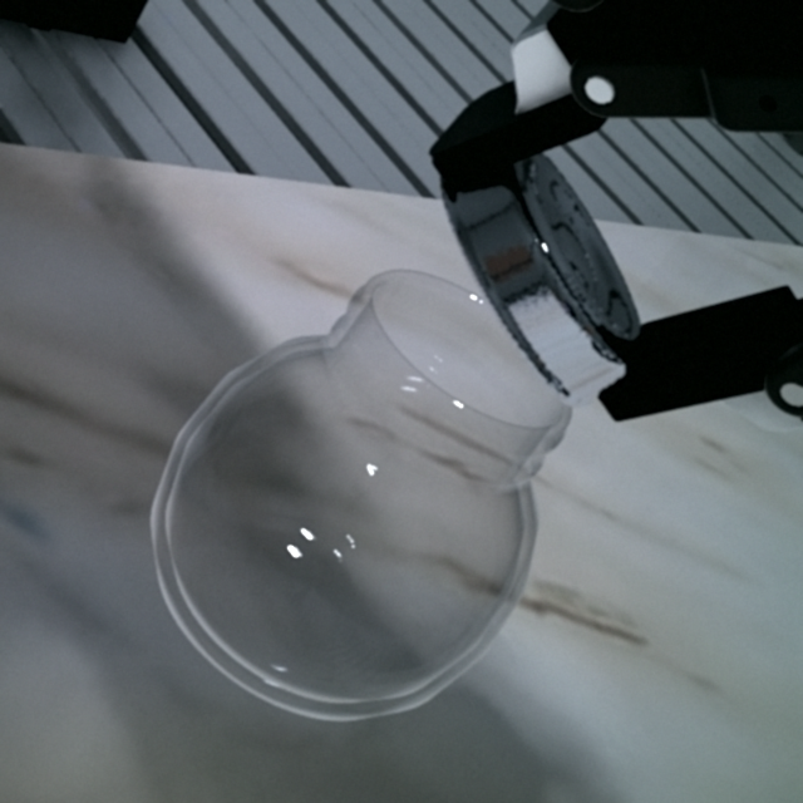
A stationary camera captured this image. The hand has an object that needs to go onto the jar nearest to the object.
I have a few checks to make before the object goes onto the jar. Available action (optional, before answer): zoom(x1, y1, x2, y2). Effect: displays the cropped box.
zoom(250, 10, 750, 510)
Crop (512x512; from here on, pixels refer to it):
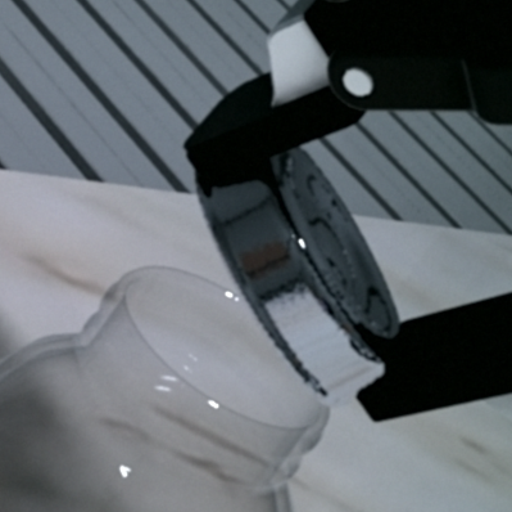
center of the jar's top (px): (227, 346)
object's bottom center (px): (271, 281)
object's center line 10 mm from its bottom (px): (318, 255)
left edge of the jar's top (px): (123, 272)
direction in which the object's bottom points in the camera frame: [-0.83, 0.46, 0.32]
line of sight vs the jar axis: 65°
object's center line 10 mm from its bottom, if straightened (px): (301, 239)
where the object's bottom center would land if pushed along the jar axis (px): (226, 346)
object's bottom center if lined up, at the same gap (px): (272, 282)
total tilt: 25°
